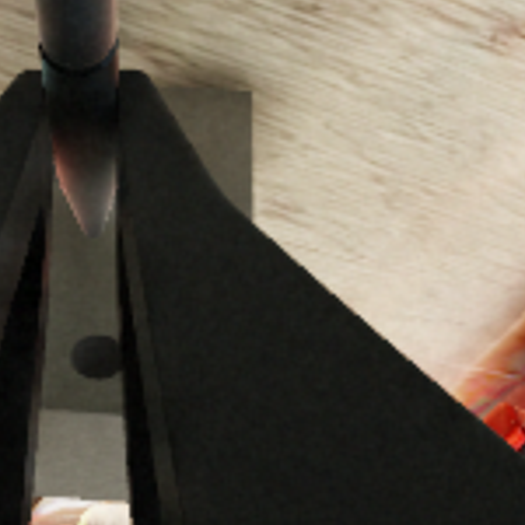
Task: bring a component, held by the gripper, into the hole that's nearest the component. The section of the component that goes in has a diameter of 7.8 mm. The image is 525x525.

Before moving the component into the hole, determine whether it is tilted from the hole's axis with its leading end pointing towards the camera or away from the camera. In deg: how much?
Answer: 21° away
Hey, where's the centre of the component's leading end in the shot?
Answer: (93, 227)
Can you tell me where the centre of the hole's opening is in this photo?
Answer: (98, 356)
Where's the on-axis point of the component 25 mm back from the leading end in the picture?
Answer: (87, 155)
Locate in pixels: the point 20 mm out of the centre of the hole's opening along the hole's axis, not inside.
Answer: (95, 283)
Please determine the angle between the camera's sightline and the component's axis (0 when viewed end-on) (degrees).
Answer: 20
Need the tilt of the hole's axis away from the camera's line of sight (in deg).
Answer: 34
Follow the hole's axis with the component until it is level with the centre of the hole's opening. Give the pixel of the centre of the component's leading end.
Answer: (97, 357)
